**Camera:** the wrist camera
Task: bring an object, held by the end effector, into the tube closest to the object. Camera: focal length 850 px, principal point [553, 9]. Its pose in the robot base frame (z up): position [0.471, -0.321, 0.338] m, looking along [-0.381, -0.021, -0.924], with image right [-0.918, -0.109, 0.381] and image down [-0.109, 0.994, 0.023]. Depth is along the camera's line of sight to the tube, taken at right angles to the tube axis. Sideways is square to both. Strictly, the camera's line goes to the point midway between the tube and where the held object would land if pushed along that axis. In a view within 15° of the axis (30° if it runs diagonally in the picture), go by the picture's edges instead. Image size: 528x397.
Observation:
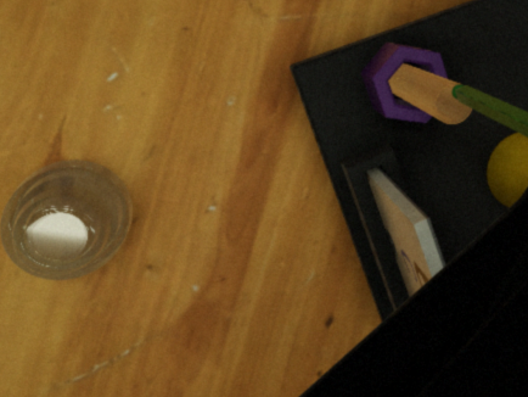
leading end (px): [457, 90]
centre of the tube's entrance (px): [453, 103]
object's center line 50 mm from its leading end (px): [511, 116]
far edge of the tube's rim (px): [468, 110]
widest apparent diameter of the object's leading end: 15 px
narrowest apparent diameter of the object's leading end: 14 px
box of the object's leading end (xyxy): [450, 83, 464, 98]
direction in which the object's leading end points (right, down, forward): [-0.37, -0.04, 0.93]
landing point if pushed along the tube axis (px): [454, 89]
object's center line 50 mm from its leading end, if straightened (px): [514, 113]

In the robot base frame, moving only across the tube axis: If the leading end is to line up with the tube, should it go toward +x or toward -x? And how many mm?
-x, 0.2 mm

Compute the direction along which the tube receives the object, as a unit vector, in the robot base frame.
[0.00, 0.00, -1.00]

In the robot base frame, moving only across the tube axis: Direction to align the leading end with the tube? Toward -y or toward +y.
+y

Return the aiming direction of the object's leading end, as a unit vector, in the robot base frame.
[-0.01, -0.02, -1.00]

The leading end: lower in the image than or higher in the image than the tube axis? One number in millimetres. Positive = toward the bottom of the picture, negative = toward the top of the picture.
-3.9

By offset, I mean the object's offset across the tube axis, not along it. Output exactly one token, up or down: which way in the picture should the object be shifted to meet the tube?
down
